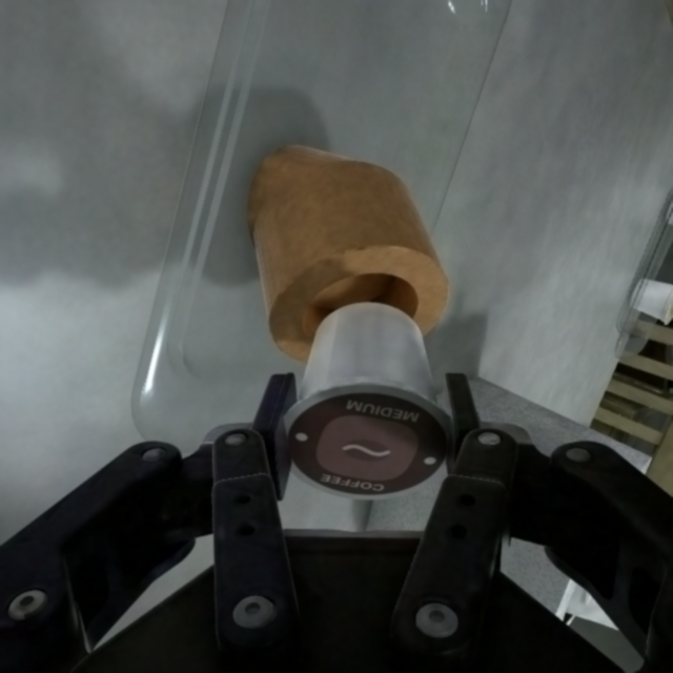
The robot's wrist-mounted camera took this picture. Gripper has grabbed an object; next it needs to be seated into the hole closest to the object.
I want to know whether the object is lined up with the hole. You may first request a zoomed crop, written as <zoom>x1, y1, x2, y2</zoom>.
<zoom>210, 170, 510, 470</zoom>
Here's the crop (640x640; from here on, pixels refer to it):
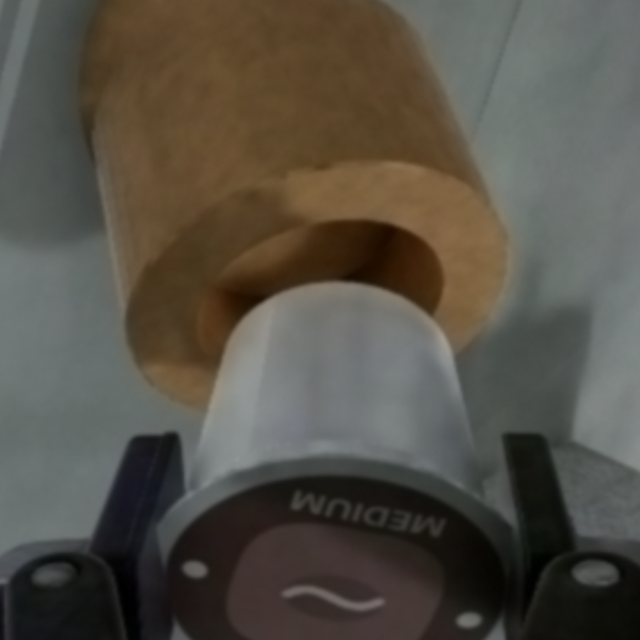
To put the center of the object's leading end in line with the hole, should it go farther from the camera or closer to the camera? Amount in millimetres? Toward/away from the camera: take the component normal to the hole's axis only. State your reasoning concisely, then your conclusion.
Leading end at [337, 371], hole at [321, 308]
Gap along the axis ≈ 13.1 mm
Pushed straight in, it lands at [318, 308]
Its miss has a component of 1.1 px closer to the camera
Scale that way ≈ 3.78 px/mm
Offset = 1.1 / 3.78 = 0.3 mm
Answer: 0.3 mm farther
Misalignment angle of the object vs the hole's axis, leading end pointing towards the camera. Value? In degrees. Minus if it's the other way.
-15
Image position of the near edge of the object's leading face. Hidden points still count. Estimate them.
[317, 280]
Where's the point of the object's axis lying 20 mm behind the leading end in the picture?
[335, 463]
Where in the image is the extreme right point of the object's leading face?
[452, 353]
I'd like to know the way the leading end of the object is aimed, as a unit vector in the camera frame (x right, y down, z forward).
[0.05, -0.65, 0.75]
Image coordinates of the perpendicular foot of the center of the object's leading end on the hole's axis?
[340, 372]
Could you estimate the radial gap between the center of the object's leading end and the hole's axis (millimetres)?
0.5
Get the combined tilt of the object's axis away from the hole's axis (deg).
19
